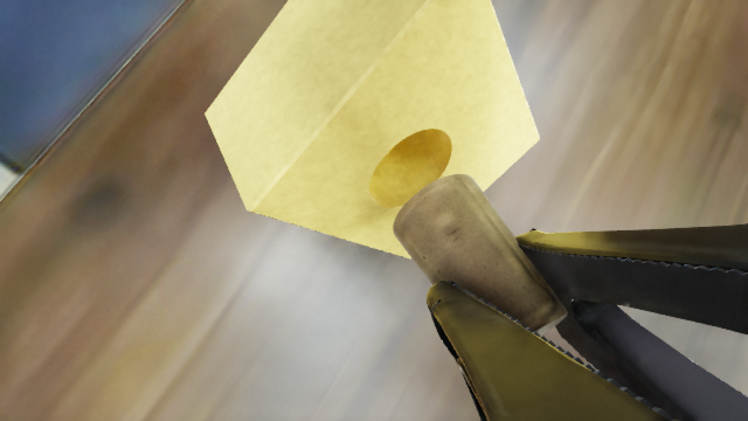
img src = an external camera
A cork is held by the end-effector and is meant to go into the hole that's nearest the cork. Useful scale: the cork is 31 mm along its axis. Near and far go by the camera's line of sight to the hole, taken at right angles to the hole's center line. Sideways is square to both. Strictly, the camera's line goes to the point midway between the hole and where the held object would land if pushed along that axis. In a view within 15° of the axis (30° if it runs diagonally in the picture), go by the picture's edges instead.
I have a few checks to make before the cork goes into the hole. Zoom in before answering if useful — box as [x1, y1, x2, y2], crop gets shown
[270, 60, 580, 370]
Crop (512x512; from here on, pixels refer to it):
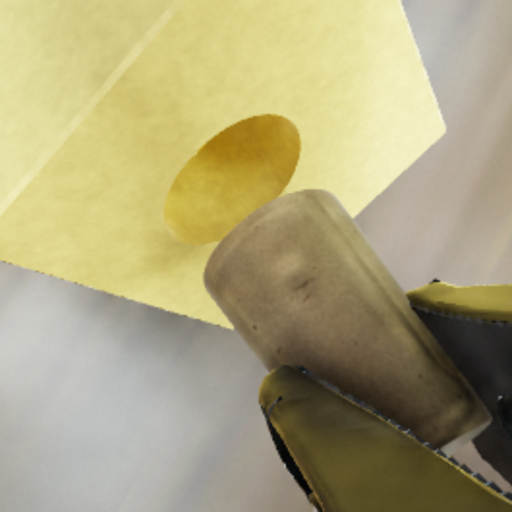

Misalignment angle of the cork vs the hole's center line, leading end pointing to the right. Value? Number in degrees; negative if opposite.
4

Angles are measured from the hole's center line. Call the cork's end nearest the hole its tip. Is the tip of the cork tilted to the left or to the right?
The tip is tilted to the right.

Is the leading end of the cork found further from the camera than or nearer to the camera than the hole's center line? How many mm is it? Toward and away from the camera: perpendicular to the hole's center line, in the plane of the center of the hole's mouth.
nearer, 1.6 mm

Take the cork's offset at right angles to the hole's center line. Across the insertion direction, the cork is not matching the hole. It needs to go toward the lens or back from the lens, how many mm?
Back from the lens, 1.6 mm.

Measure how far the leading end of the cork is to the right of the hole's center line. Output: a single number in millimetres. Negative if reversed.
-1.9

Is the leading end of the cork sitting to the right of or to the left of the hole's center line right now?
left
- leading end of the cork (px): (271, 247)
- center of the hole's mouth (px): (234, 184)
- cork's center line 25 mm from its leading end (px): (394, 410)
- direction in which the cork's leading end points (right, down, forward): [-0.44, -0.71, 0.55]
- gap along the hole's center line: 12.4 mm
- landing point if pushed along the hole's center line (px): (220, 189)
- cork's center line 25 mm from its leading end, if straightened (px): (407, 402)
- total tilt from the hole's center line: 4°
